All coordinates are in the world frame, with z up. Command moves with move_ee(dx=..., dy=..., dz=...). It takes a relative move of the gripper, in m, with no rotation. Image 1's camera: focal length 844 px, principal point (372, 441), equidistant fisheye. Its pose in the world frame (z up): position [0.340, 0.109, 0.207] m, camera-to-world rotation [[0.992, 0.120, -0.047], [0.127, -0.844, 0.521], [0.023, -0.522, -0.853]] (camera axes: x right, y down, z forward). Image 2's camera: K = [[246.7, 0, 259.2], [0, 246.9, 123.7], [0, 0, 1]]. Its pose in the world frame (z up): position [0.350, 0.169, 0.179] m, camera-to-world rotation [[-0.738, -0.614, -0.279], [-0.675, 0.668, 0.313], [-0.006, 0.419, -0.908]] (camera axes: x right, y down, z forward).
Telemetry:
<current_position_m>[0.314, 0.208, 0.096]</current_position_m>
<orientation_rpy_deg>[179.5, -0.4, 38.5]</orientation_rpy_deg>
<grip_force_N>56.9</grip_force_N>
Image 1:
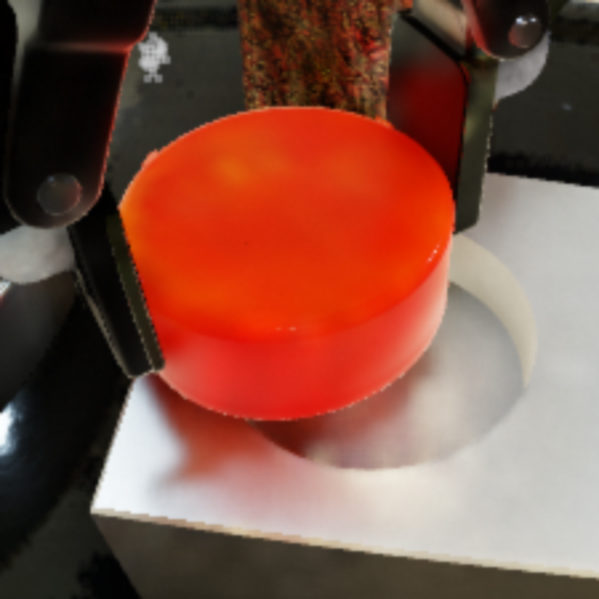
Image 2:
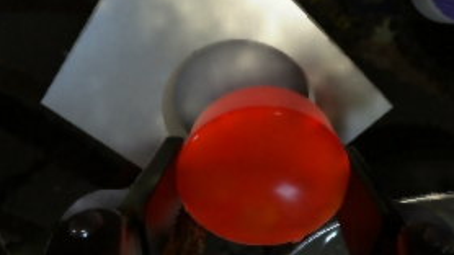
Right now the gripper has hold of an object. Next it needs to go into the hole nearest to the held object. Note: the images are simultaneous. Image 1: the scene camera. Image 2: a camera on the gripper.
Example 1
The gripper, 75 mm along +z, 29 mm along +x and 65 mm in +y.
move_ee(dx=0.029, dy=0.065, dz=0.075)
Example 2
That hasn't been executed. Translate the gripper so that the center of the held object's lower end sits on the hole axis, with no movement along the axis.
move_ee(dx=0.016, dy=-0.005, dz=0.000)
